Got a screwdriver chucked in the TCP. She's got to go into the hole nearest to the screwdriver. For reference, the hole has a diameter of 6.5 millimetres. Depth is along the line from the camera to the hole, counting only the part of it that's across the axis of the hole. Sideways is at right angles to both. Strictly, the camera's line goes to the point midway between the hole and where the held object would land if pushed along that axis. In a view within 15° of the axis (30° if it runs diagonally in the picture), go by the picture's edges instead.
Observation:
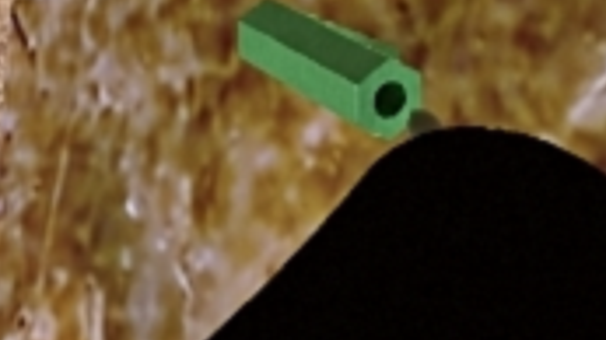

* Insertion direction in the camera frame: [-0.46, -0.13, 0.88]
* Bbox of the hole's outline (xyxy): [373, 81, 406, 118]
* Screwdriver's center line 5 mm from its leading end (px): x=419, y=121
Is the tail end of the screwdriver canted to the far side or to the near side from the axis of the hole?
Near side
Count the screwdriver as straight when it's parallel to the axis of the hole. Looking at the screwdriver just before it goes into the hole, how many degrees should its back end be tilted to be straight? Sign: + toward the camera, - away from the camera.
-20°
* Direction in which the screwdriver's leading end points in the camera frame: [-0.11, -0.10, 0.99]
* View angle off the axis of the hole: 36°
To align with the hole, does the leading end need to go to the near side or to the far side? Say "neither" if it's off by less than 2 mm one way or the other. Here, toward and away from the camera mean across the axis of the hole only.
neither
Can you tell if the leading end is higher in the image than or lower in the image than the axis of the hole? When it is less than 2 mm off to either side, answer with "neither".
neither
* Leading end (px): x=413, y=112
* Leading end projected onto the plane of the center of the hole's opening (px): x=390, y=100
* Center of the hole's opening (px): x=390, y=99
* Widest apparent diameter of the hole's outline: 38 px
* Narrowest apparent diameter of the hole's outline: 31 px
